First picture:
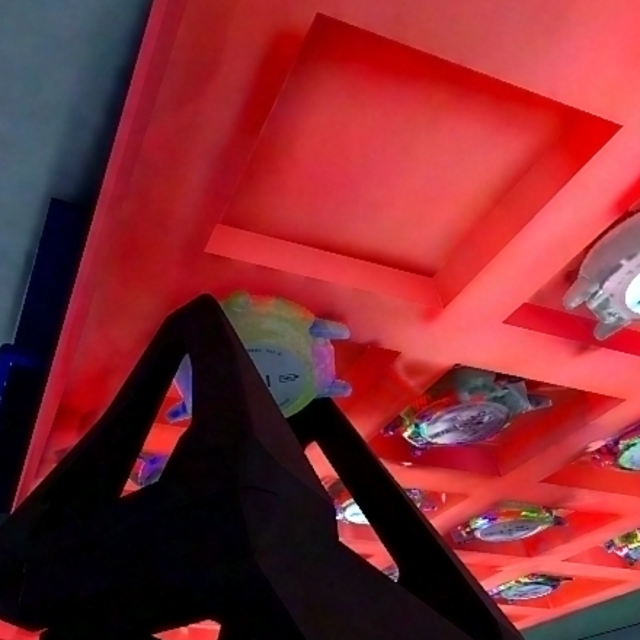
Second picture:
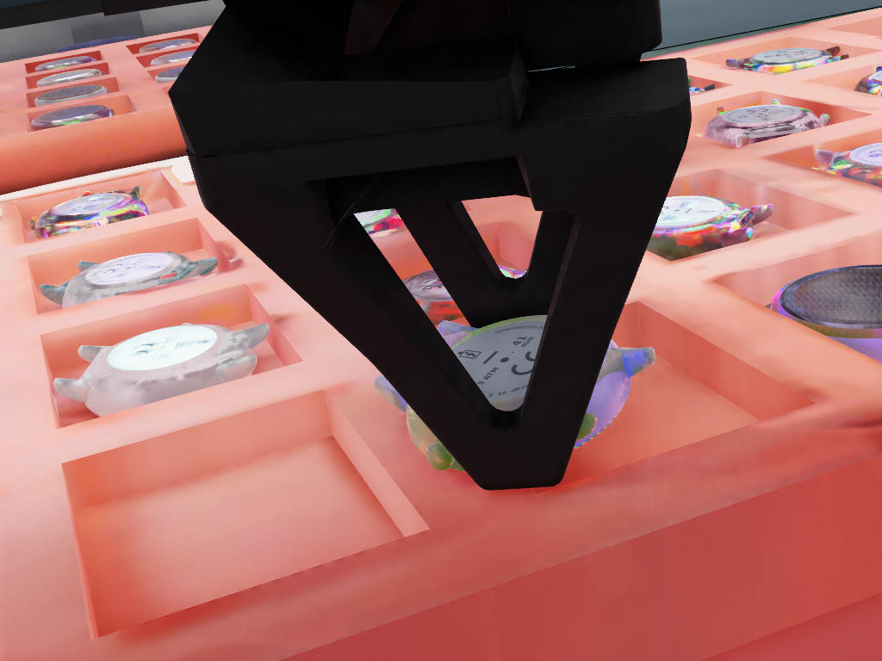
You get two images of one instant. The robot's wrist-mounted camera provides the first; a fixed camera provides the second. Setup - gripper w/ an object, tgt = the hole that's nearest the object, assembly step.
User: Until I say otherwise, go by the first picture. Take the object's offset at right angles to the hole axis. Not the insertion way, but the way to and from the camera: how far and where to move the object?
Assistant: 23.6 mm farther from the camera
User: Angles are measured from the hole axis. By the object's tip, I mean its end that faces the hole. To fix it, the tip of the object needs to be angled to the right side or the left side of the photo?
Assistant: It needs to be angled to the right side.
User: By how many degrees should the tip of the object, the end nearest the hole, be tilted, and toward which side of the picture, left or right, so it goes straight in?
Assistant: 2° to the right
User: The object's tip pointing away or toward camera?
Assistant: away
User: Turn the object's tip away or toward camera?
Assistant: toward
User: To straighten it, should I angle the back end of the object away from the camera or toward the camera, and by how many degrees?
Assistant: Away from the camera, 10 degrees
